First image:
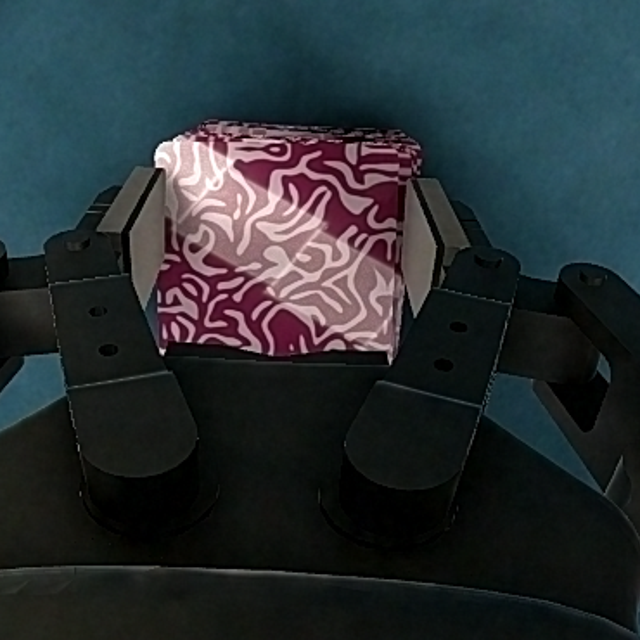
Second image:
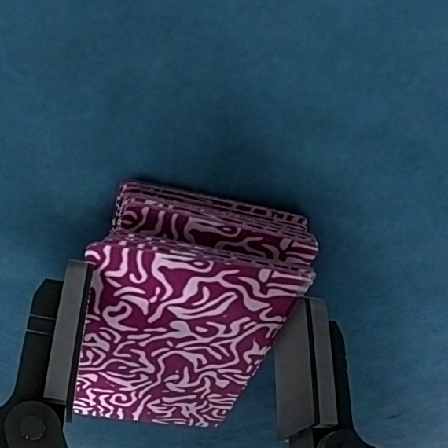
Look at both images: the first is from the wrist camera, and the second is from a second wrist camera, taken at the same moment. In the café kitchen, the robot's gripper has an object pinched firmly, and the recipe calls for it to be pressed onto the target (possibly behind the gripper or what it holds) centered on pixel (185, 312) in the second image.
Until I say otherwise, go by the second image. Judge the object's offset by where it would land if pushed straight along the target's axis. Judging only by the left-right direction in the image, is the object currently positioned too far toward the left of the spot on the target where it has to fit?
Yes
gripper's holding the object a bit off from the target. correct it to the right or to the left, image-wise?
to the right
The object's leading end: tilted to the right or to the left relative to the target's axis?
Left
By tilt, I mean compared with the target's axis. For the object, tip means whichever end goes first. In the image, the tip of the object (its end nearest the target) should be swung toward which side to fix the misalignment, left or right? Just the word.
right
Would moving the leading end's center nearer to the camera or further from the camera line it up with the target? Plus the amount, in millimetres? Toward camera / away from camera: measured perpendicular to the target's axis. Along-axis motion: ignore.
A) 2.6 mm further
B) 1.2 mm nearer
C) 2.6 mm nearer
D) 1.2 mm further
D
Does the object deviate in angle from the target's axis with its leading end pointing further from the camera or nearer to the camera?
Further
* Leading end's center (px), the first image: (285, 314)
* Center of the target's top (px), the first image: (297, 292)
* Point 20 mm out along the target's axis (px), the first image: (296, 326)
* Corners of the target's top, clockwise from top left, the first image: (196, 123), (424, 141), (382, 430), (187, 415)
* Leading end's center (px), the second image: (176, 348)
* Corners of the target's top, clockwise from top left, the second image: (124, 201), (323, 246), (222, 378), (86, 357)
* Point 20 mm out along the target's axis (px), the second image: (184, 365)
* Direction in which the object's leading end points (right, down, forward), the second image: [-0.02, -0.66, 0.75]
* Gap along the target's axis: 14.7 mm
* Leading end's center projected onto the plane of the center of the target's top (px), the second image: (177, 310)
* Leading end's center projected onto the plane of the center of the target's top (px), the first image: (286, 290)
